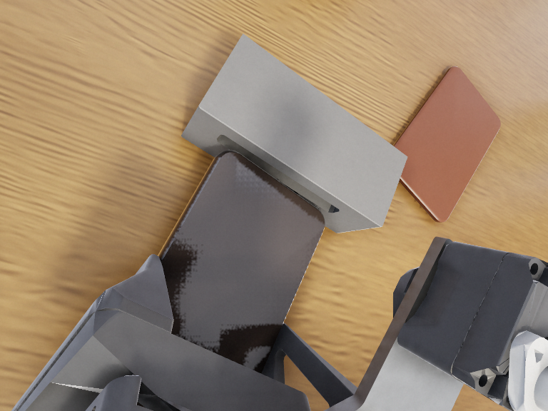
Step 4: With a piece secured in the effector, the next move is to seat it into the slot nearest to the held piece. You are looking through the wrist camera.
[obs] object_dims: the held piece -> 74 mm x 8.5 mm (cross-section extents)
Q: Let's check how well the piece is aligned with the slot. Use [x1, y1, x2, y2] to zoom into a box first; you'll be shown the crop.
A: [100, 70, 410, 380]
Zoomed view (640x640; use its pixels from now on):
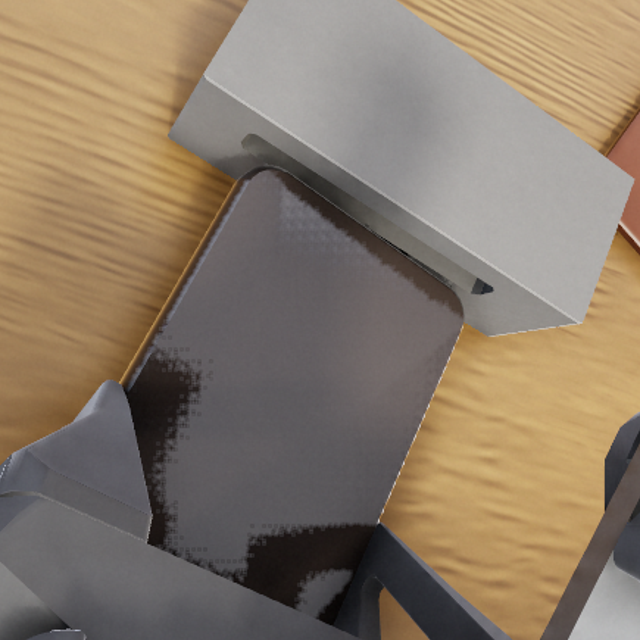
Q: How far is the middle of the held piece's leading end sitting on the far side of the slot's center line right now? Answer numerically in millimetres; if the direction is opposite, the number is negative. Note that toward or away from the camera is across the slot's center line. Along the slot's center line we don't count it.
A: 5.1
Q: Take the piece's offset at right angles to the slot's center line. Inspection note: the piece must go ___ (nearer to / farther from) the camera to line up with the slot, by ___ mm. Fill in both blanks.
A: Nearer to, 5.1 mm
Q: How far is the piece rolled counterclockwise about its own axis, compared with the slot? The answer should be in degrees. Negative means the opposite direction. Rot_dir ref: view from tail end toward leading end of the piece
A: -6
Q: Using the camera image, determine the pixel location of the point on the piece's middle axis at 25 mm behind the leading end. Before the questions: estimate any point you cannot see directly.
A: x=327, y=315
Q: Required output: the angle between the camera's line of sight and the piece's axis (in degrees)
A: 69
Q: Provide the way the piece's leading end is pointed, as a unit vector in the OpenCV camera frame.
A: [0.42, -0.85, 0.31]
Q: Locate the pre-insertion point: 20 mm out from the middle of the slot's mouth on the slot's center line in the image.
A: x=339, y=286
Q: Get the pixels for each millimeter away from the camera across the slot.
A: 1.5
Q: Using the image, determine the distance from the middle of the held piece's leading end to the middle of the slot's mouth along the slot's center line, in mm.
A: 1.8
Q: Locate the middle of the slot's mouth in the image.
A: x=371, y=220
